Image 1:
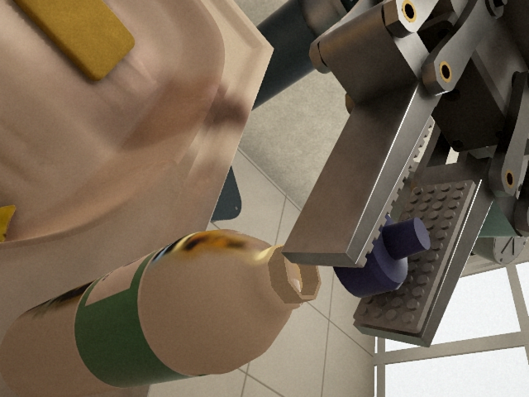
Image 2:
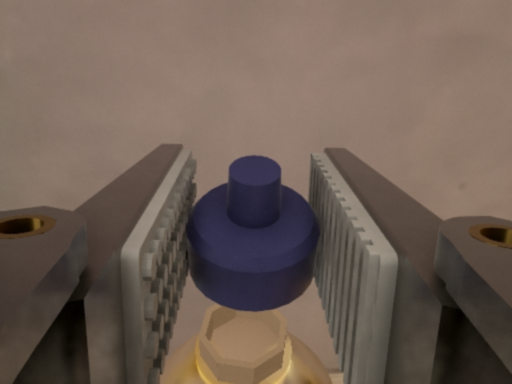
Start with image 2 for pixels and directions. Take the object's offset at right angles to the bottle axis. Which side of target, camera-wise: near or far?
Far.

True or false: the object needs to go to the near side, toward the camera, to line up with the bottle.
True

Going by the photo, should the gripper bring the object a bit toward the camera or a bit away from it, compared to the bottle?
A bit toward the camera, 2 mm.

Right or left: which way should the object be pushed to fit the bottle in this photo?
It should be pushed to the left.
